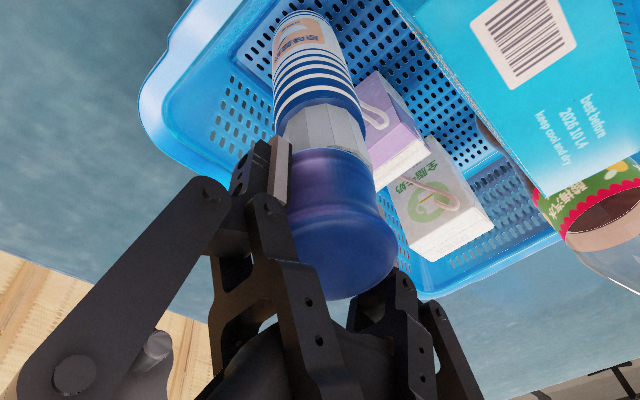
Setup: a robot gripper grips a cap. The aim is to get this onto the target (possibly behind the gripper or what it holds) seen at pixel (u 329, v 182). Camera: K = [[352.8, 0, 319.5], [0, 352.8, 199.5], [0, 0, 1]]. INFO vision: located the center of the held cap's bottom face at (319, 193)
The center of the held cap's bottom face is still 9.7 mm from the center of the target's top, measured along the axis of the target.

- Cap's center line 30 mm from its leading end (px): (326, 248)

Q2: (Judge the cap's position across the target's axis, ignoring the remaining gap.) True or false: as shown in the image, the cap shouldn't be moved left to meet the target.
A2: True
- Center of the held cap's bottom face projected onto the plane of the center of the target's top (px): (317, 178)

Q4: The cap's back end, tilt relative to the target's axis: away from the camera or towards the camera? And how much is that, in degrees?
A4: Towards, 1°

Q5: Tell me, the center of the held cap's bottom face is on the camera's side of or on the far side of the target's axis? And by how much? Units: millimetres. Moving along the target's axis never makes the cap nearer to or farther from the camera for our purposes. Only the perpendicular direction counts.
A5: Camera's side, 3.6 mm

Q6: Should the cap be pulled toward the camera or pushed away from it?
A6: pushed
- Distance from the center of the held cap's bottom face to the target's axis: 6.3 mm
